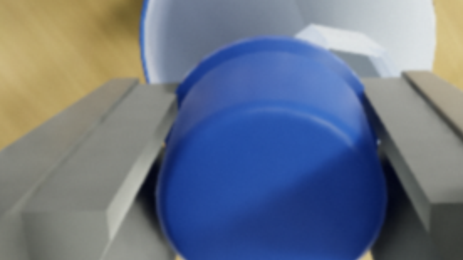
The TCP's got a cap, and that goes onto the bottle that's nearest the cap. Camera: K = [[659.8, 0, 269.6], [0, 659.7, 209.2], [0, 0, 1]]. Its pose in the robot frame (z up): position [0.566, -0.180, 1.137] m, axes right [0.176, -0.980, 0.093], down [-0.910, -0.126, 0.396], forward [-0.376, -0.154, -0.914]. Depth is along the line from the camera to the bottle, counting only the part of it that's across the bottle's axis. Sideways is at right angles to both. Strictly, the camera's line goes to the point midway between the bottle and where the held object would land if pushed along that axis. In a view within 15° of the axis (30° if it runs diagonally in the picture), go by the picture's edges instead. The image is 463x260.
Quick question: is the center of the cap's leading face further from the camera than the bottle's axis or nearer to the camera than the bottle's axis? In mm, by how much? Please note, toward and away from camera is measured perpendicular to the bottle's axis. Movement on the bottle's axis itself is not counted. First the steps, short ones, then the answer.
Leading end at (271, 139), bottle at (340, 116)
Gap along the axis ≈ 14.1 mm
Pushed straight on, it lands at (263, 115)
Its miss has a component of 36.2 px nearer to the camera
Scale that way ≈ 5.27 px/mm
Offset = 36.2 / 5.27 = 6.9 mm
Answer: nearer, 6.9 mm

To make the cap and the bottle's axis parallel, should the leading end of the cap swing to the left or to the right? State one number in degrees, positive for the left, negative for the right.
8

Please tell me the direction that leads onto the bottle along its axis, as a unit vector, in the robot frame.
[0.00, 0.00, -1.00]

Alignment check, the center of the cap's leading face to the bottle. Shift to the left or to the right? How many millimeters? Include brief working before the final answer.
Leading end at (271, 139), bottle at (340, 116)
Gap along the axis ≈ 14.1 mm
Pushed straight on, it lands at (263, 115)
Its miss has a component of 68.0 px to the left
Scale that way ≈ 5.53 px/mm
Offset = 68.0 / 5.53 = 12.3 mm
Answer: right, 12.3 mm

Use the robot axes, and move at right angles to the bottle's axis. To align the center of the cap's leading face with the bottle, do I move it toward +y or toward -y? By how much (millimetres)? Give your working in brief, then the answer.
Move to the right ≈ 12.3 mm, along [0.61, -0.79, 0.00]
Move further from the camera ≈ 6.9 mm, along [-0.79, -0.61, 0.00]
y: 12.3 × -0.79 + 6.9 × -0.61 = -13.9 mm
Answer: -y, 13.9 mm

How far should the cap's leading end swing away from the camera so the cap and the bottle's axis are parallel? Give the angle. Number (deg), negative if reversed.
5

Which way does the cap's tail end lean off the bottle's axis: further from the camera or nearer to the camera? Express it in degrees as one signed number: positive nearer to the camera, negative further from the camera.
-5

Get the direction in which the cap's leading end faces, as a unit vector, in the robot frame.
[0.15, -0.07, -0.99]

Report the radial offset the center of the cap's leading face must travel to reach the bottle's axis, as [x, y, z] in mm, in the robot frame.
[2.1, -13.9, 0.0]

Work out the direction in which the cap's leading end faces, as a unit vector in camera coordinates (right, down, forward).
[0.00, -0.52, 0.85]

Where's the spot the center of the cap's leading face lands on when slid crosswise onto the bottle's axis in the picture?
(357, 139)

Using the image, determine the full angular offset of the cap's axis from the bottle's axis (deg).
10 degrees
